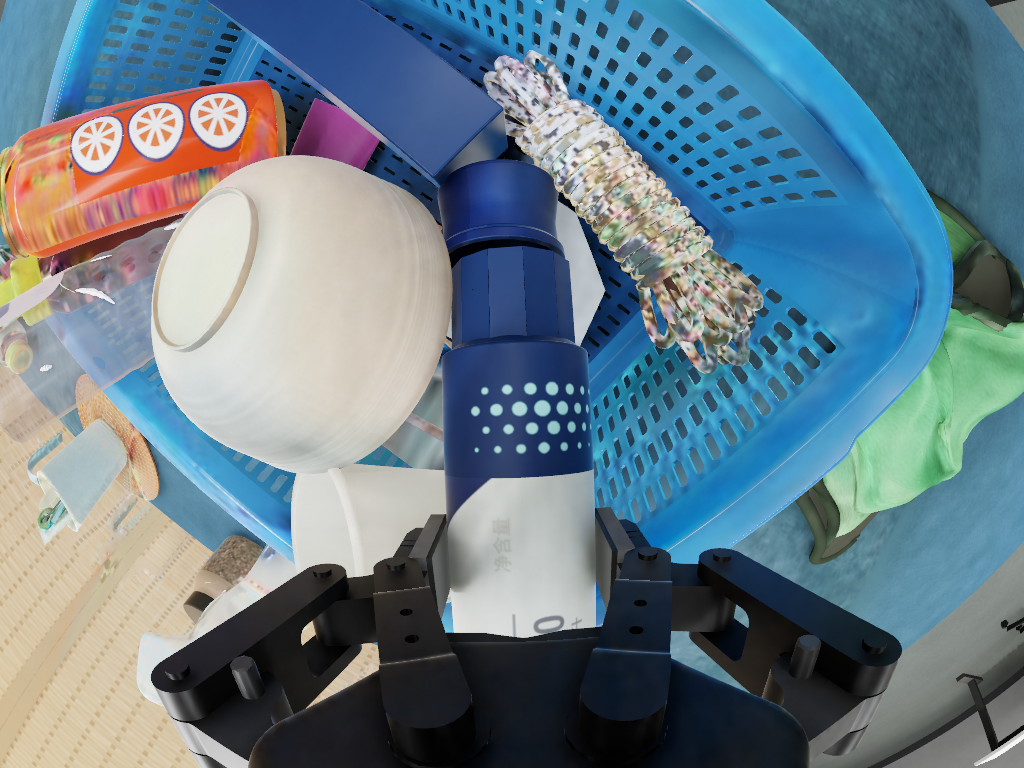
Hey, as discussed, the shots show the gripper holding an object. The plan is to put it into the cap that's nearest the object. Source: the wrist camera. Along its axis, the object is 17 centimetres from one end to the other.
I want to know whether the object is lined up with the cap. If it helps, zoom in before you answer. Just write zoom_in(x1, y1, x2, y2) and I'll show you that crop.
zoom_in(160, 70, 730, 640)
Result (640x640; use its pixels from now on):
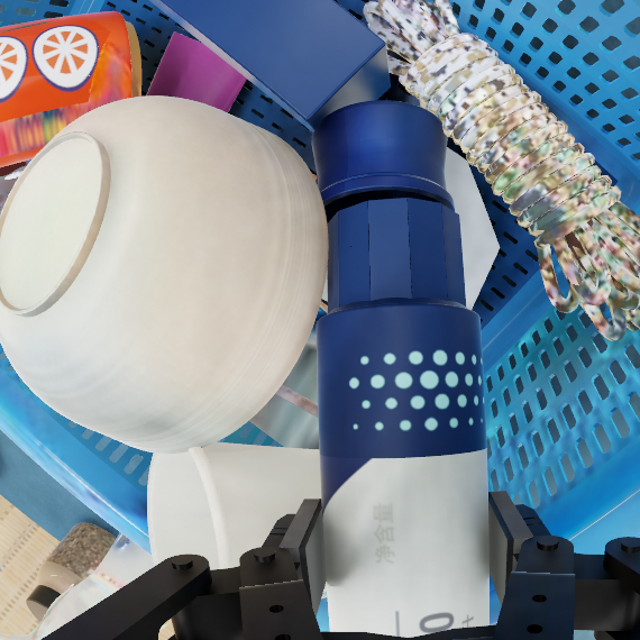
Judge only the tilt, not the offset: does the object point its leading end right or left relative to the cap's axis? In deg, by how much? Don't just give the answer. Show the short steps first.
Leading end at (394, 224)
50 mm back along its center line: (400, 385)
If it were straight, that would be at (401, 385)
The difference has a component of 0.9 px left
At about 3.41 px/mm, that's 0.9 / 3.41 = 0.3 mm
Its tail end leans asin(0.3 / 50) = 0° that way
Answer: 0 degrees
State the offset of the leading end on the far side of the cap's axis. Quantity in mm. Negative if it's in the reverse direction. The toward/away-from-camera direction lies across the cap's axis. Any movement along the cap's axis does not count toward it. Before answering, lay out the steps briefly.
Leading end at (394, 224), cap at (382, 218)
Gap along the axis ≈ 5.3 mm
Pushed straight in, it lands at (393, 209)
Its miss has a component of 8.9 px closer to the camera
Scale that way ≈ 1.24 px/mm
Offset = 8.9 / 1.24 = 7.2 mm
Answer: -7.2
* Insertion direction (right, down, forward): [-0.04, -0.99, 0.14]
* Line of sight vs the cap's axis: 67 degrees
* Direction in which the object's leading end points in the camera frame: [-0.04, -0.99, 0.12]
